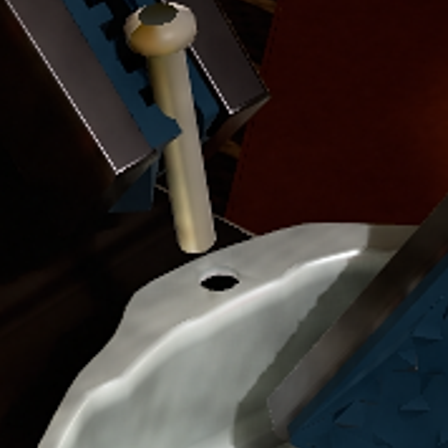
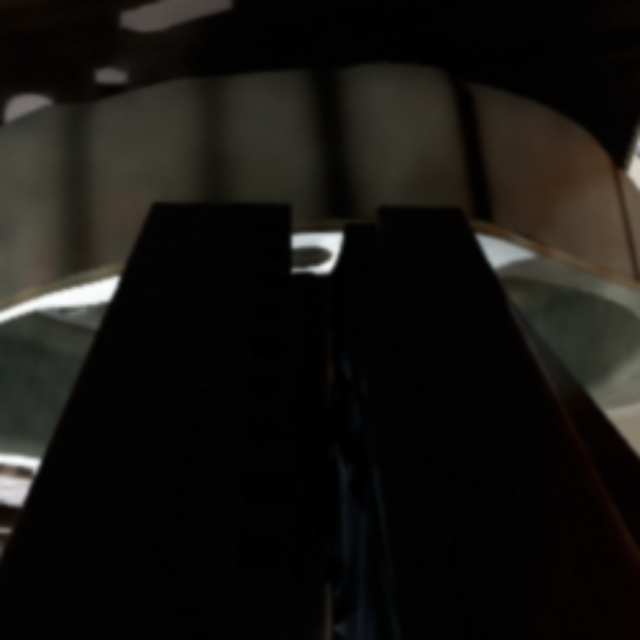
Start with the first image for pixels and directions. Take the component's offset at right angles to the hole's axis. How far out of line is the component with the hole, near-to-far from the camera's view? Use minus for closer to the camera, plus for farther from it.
+2.6 mm

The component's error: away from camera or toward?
Away from the camera.

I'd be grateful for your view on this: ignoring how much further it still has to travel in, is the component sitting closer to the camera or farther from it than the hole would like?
farther

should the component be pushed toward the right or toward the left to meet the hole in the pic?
toward the right

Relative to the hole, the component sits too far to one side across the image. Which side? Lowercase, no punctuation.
left

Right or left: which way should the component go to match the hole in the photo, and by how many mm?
Right, 2.1 mm

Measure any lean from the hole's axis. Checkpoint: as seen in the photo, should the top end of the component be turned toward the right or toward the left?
right

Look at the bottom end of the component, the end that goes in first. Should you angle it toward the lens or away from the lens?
toward

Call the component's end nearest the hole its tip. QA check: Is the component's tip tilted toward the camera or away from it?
The tip is tilted 3° away from the camera.
